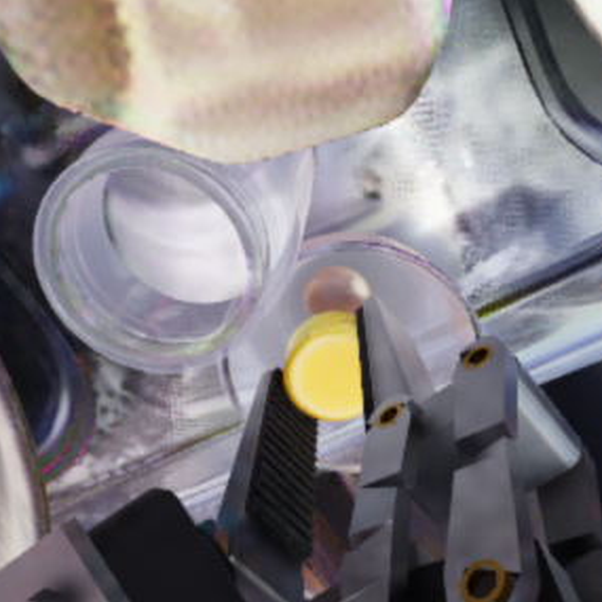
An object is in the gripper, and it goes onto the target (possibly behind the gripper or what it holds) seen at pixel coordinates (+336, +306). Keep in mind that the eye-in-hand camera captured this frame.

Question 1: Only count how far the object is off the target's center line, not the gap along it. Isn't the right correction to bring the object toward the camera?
Yes
